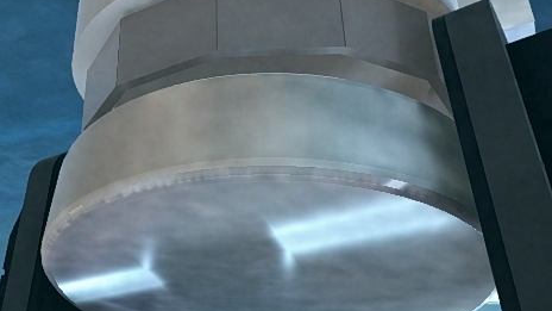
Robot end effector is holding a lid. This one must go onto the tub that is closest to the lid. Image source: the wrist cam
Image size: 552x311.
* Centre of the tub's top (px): [275, 148]
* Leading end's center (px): [277, 203]
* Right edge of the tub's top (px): [460, 138]
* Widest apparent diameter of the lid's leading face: 430 px
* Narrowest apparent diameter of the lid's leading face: 215 px
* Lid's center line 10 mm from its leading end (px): [276, 271]
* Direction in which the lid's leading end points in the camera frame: [0.01, -0.81, 0.59]
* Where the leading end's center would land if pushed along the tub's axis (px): [275, 157]
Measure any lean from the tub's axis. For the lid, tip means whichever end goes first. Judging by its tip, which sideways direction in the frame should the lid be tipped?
Left
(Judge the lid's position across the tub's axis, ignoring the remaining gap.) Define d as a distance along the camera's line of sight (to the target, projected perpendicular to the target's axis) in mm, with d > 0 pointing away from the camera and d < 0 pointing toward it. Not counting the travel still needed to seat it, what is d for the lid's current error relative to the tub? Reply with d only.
3.2
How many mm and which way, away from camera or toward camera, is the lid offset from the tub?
3.2 mm away from the camera.
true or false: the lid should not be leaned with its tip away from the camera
true
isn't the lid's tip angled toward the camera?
no
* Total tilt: 10 degrees
